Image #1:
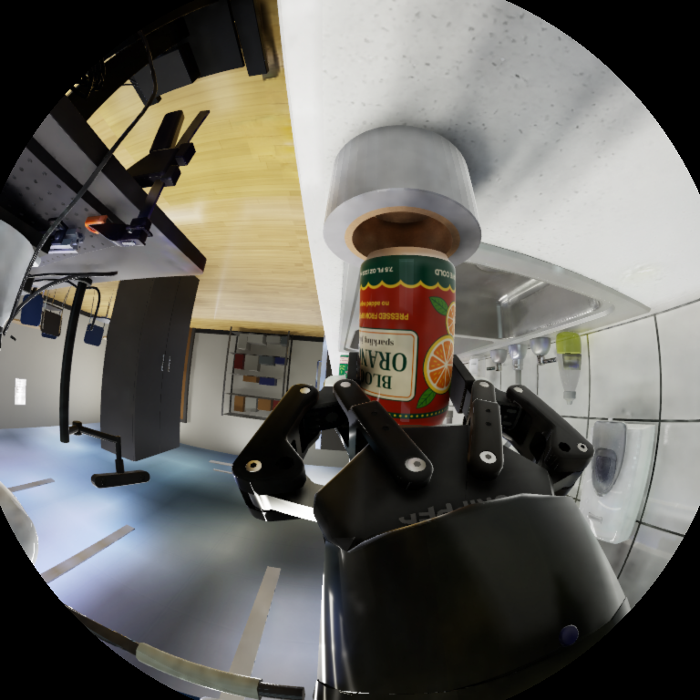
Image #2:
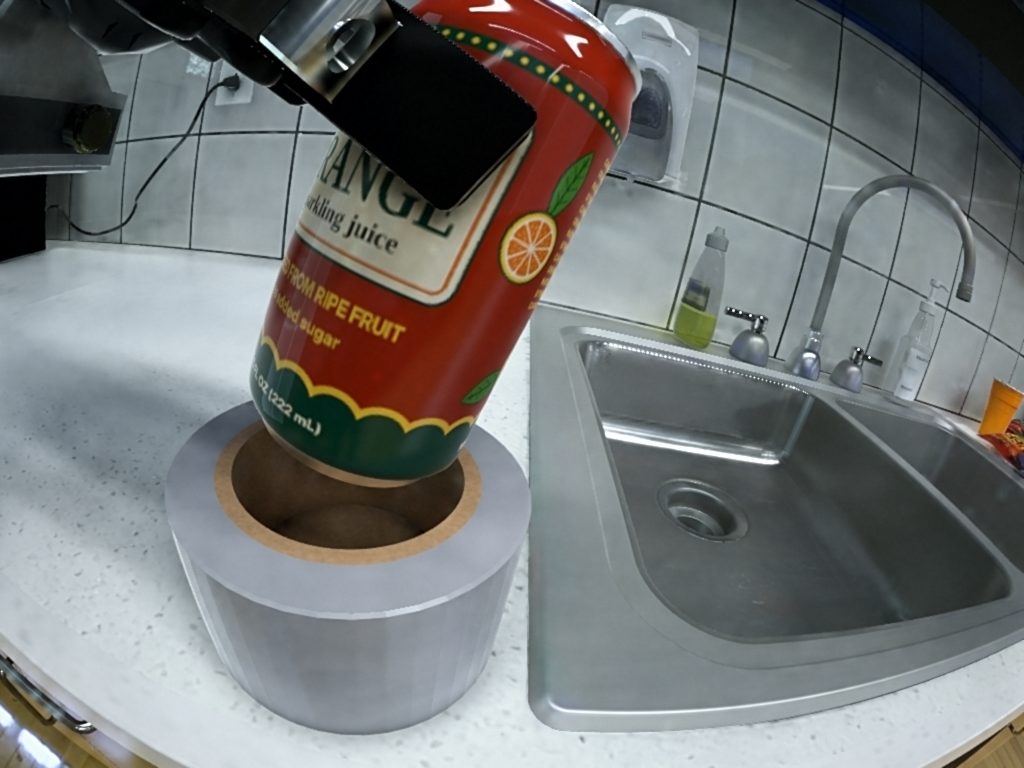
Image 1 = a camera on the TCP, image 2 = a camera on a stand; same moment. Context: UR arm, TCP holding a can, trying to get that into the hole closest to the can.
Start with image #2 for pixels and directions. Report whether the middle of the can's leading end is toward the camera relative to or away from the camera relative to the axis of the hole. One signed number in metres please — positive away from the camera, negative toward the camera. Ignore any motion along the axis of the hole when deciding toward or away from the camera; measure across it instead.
0.0032
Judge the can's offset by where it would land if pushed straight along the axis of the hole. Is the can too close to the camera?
No.
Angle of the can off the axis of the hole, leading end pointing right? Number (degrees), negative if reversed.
-16
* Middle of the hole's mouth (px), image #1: (402, 242)
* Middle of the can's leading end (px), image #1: (407, 256)
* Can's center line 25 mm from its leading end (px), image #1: (407, 296)
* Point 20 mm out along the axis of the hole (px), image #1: (402, 270)
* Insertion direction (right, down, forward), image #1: [0.07, -0.99, 0.15]
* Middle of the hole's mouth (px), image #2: (348, 465)
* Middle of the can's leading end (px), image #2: (349, 427)
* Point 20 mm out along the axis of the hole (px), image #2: (349, 397)
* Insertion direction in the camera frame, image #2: [-0.19, 0.91, 0.37]
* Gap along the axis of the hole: 0.0100 m
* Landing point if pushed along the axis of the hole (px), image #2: (348, 458)
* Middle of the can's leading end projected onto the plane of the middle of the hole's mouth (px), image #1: (407, 242)
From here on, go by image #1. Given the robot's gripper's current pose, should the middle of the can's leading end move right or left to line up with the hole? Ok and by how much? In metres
Left, 0.0032 m
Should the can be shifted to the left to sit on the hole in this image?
Yes
